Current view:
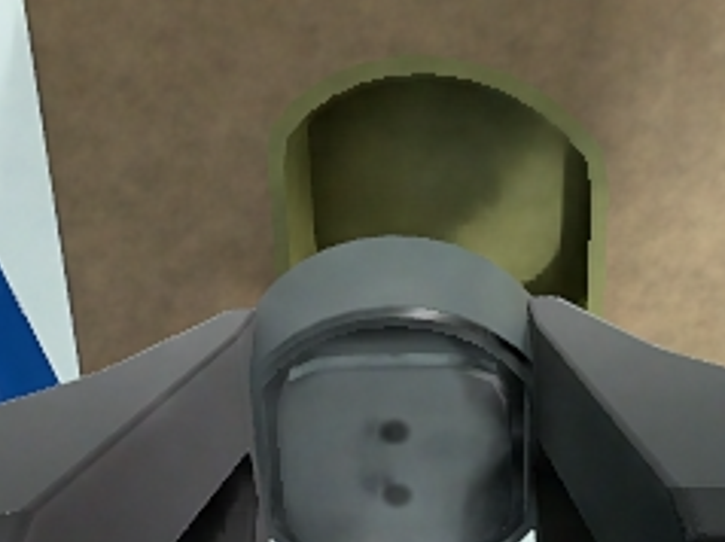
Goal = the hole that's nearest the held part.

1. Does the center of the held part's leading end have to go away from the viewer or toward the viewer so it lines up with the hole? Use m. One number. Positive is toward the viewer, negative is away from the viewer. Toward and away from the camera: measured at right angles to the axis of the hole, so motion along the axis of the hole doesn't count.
0.0048
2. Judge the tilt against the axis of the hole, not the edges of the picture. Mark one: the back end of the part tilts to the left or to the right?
right
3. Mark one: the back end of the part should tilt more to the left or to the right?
left
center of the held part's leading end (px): (396, 369)
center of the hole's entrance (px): (435, 236)
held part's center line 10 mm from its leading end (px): (396, 436)
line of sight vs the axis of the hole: 31°
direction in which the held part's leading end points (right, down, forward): [0.02, -0.56, 0.83]
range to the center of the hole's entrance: 16.9 cm
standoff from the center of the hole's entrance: 0.0153 m
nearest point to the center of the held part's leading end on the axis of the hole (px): (397, 320)
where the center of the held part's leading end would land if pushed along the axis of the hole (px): (433, 283)
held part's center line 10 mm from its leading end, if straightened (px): (368, 434)
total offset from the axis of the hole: 0.0050 m
